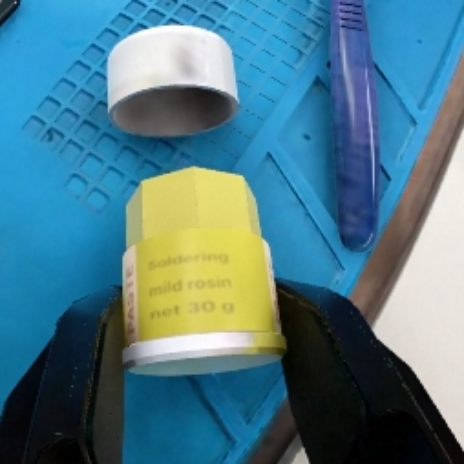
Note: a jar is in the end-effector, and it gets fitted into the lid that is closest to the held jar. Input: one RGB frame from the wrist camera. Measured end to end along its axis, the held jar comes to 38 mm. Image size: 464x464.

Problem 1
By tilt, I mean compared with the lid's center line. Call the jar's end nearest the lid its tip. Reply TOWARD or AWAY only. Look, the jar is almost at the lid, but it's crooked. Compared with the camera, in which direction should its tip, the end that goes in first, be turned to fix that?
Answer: TOWARD

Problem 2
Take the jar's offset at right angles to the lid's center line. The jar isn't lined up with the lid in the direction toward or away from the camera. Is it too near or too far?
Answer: Too near

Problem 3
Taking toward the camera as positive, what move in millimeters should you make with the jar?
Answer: -6.1 mm
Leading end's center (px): [191, 202]
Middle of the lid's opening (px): [173, 114]
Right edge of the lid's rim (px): [234, 110]
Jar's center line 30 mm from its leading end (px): [202, 328]
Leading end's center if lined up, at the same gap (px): [181, 207]
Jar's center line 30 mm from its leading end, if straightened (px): [202, 330]
